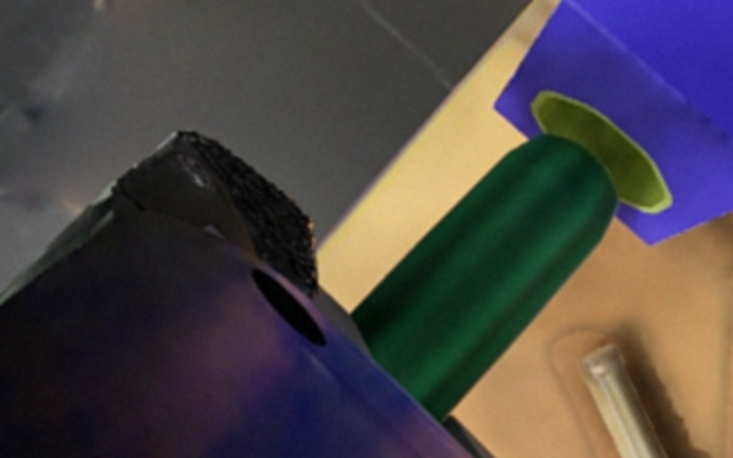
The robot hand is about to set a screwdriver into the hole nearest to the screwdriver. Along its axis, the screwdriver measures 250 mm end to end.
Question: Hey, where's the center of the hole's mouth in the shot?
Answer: (599, 153)

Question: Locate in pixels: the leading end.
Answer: (589, 158)

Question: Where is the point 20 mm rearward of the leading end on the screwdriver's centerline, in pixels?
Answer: (512, 241)

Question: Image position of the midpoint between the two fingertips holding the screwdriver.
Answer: (383, 381)

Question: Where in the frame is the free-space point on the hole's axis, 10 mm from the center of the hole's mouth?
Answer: (563, 195)

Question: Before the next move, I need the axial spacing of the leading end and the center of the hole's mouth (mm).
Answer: 1.3

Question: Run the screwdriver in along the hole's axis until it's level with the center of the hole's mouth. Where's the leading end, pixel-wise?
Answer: (593, 153)

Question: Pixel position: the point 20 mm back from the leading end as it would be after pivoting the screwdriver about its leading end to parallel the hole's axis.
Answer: (517, 242)

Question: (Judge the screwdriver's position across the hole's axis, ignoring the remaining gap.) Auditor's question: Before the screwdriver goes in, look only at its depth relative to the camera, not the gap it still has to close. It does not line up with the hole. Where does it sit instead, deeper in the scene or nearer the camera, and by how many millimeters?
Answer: Deeper in the scene, 1.6 mm

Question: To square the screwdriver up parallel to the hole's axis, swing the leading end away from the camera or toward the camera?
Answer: away

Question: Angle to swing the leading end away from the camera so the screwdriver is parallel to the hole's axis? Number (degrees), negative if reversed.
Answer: +6

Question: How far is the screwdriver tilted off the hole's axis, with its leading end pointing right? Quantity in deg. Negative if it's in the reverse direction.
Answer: +2
